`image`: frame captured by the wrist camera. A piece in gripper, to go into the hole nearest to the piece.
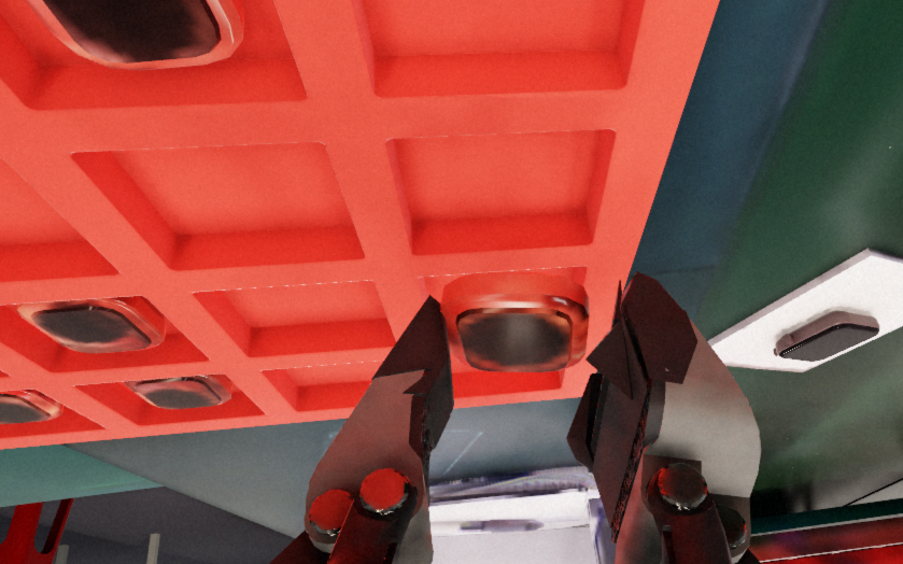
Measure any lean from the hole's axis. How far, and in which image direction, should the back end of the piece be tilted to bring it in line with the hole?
7.6° to the right
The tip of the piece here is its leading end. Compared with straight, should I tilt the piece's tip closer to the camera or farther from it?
Closer to the camera.
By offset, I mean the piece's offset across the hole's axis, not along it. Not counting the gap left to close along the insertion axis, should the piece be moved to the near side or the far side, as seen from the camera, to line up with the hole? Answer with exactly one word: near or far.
near
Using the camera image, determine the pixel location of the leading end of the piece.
(517, 308)
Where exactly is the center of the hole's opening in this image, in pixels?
(503, 200)
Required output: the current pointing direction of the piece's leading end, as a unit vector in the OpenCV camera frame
[0.02, -0.86, 0.51]
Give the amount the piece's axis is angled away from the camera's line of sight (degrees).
62.3
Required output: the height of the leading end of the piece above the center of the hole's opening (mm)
30.0
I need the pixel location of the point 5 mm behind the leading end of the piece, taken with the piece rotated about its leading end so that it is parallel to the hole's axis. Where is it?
(519, 327)
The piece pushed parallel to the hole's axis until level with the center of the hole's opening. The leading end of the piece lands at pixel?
(504, 201)
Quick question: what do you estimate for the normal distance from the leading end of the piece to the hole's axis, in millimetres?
0.9
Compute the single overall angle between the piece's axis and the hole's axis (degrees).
8.2
